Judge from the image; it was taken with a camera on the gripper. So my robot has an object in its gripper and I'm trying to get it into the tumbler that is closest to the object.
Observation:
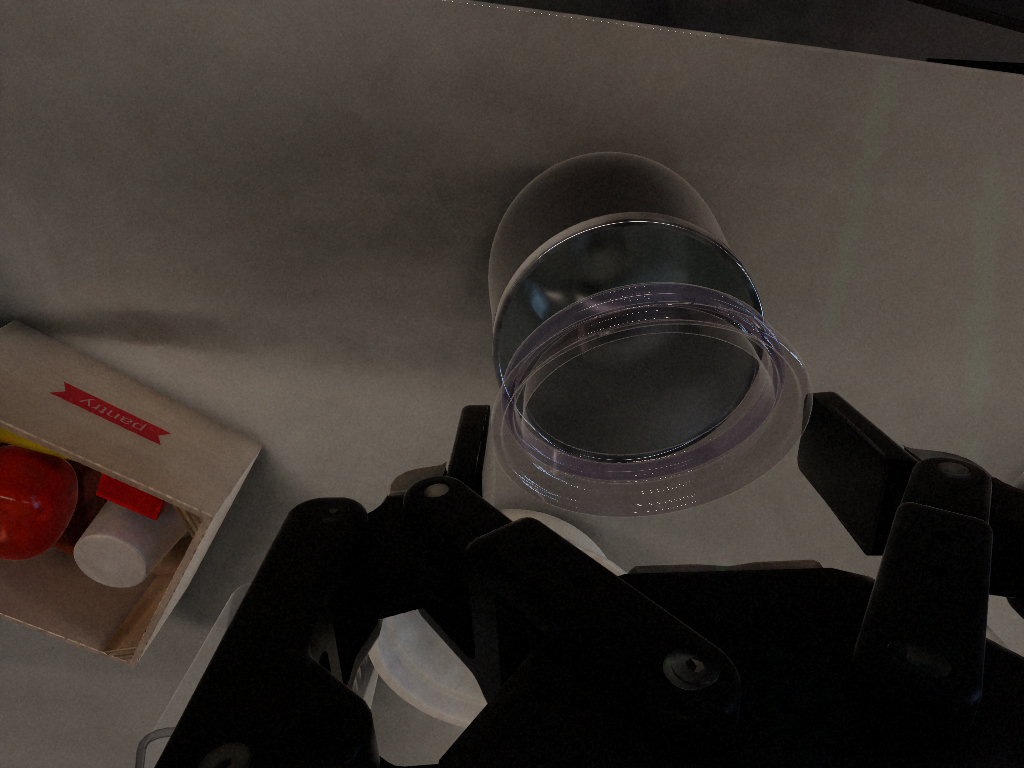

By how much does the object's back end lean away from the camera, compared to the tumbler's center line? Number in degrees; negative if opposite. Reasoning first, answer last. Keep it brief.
If it were straight, the object would be seen about 30° from end-on
It's seen about 49° from end-on
Its back end leans 49 - 30 = 19° further from the camera, so its leading end points nearer to the camera
Answer: 19
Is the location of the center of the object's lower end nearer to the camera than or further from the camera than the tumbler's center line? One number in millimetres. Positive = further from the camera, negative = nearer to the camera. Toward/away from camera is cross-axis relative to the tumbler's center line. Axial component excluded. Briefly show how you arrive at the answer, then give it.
Leading end at (637, 384), tumbler at (626, 354)
Gap along the axis ≈ 18.2 mm
Pushed straight in, it lands at (628, 354)
Its miss has a component of 0.8 px further from the camera
Scale that way ≈ 3.05 px/mm
Offset = 0.8 / 3.05 = 0.3 mm
Answer: 0.3
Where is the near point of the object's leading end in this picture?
(606, 288)
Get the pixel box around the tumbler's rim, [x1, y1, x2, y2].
[498, 226, 758, 459]
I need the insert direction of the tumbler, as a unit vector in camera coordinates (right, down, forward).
[0.03, -0.48, 0.88]
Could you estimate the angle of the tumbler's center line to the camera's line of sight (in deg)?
27°
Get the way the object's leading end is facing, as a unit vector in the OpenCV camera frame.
[-0.02, -0.73, 0.68]
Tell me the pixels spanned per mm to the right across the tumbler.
3.5
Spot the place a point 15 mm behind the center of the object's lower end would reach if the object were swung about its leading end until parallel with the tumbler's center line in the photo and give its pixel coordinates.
(646, 414)
